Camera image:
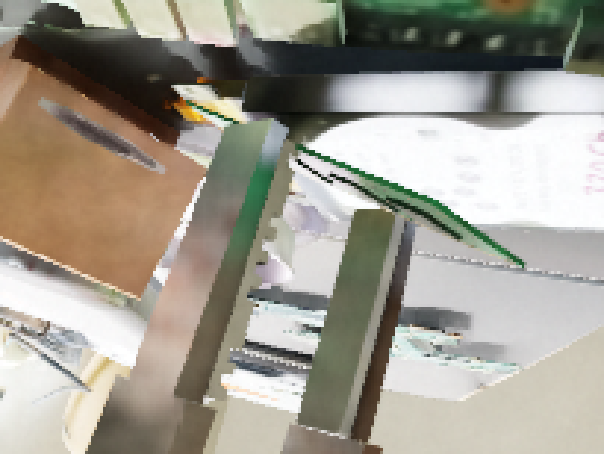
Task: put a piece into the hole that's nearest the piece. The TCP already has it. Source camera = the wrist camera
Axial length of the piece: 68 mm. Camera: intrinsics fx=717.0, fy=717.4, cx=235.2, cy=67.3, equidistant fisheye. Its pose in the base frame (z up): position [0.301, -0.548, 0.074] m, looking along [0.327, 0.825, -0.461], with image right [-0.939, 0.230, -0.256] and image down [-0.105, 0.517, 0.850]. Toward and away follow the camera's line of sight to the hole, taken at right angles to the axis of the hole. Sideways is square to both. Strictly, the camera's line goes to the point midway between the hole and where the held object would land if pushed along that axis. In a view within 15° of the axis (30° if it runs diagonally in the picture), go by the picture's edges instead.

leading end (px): (236, 133)
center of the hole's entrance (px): (105, 138)
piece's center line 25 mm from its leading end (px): (307, 164)
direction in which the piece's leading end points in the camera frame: [-0.53, -0.15, 0.84]
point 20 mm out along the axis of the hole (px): (141, 154)
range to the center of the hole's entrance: 17.0 cm
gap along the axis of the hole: 26.8 mm
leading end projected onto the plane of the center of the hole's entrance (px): (177, 115)
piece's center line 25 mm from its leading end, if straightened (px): (309, 155)
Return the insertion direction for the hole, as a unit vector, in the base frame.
[0.79, 0.52, -0.32]
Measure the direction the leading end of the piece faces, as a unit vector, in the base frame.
[0.79, 0.49, -0.38]
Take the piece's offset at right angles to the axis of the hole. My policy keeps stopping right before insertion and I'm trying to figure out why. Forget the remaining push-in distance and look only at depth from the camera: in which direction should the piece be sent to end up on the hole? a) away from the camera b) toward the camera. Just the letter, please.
b
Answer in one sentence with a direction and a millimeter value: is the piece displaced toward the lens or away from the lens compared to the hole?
It is displaced 16.3 mm away from the lens.
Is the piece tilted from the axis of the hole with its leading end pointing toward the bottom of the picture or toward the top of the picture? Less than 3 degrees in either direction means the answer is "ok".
up
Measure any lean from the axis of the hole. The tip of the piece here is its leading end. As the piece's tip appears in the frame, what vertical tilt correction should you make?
Tip tilted down
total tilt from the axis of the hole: 4 degrees
